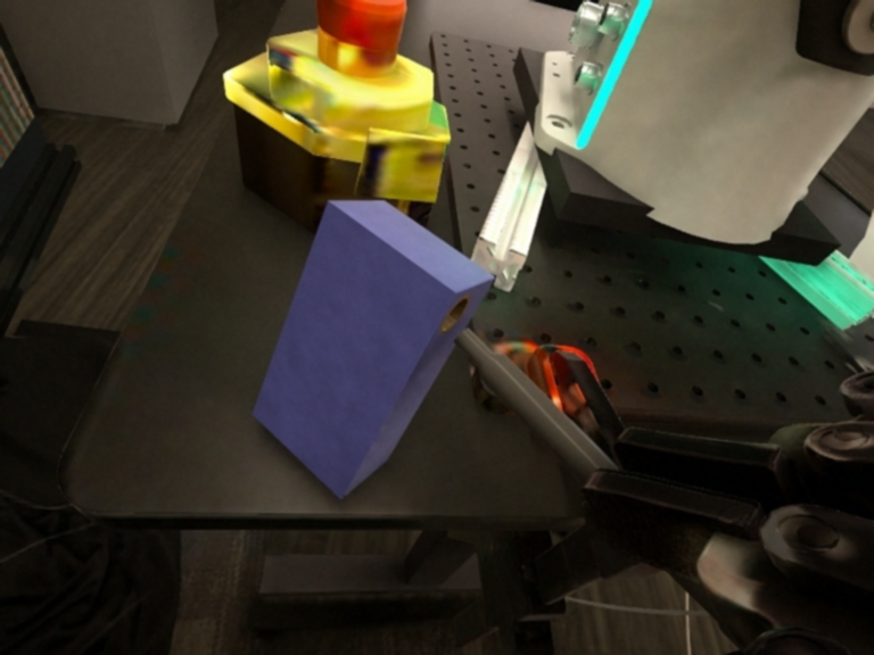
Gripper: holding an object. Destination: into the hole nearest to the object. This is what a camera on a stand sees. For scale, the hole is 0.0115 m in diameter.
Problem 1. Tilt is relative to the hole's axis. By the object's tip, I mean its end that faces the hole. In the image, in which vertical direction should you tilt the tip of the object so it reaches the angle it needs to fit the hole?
Down

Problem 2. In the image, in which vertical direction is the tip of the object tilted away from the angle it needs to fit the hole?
Up

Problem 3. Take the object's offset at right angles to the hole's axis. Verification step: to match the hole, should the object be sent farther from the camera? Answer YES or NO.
NO

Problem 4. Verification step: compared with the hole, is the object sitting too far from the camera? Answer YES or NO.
YES

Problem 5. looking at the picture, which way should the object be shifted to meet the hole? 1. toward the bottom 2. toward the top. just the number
2

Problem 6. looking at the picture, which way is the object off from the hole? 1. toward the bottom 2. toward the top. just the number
1

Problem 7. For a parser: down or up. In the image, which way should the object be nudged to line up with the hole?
up
